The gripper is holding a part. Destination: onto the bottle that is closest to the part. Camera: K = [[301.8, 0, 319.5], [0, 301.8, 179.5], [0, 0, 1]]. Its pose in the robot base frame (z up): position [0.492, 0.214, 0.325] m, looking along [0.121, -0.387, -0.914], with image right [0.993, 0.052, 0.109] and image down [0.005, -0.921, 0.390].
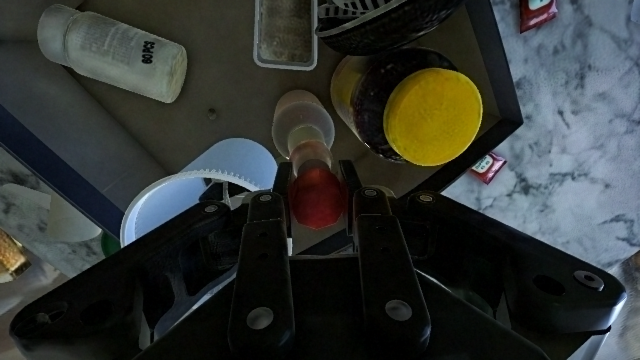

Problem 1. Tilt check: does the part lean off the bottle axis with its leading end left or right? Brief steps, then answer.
Leading end at (316, 190)
10 mm back along its center line: (317, 202)
If it were straight, that would be at (318, 199)
The difference has a component of 1.8 px left
At about 2.18 px/mm, that's 1.8 / 2.18 = 0.8 mm
Its back end leans asin(0.8 / 10) = 5° that way, so its leading end points right
Answer: right

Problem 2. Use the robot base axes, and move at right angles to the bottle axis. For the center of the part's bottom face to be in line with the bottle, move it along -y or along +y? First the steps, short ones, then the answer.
Move right ≈ 0.8 mm, along [0.97, 0.26, 0.00]
Move farther from the camera ≈ -2.3 mm, along [0.26, -0.97, 0.00]
y: 0.8 × 0.26 + -2.3 × -0.97 = 2.4 mm
Answer: +y

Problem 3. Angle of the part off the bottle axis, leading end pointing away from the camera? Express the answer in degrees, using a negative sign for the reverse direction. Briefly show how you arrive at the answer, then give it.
If it were straight, the part would be seen about 26° from end-on
It's seen about 32° from end-on
Its back end leans 32 - 26 = 6° farther from the camera, so its leading end points closer to the camera
Answer: -6

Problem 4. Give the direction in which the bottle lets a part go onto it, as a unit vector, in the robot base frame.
[0.00, 0.00, -1.00]

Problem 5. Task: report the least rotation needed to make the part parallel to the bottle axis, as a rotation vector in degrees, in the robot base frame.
[-7, 3, 0]

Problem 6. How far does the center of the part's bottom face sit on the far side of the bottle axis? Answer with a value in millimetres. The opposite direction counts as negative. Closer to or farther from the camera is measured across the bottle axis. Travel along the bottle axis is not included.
+2.3

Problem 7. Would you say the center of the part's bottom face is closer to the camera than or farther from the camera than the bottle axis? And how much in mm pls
2.3 mm farther

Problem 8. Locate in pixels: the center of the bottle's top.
(314, 175)

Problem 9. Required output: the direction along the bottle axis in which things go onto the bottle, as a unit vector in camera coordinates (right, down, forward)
[-0.11, -0.39, 0.91]

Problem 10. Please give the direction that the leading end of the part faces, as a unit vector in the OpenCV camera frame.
[-0.05, -0.51, 0.86]

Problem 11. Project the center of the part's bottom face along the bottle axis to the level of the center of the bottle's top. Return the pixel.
(313, 179)

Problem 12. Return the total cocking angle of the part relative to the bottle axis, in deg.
8
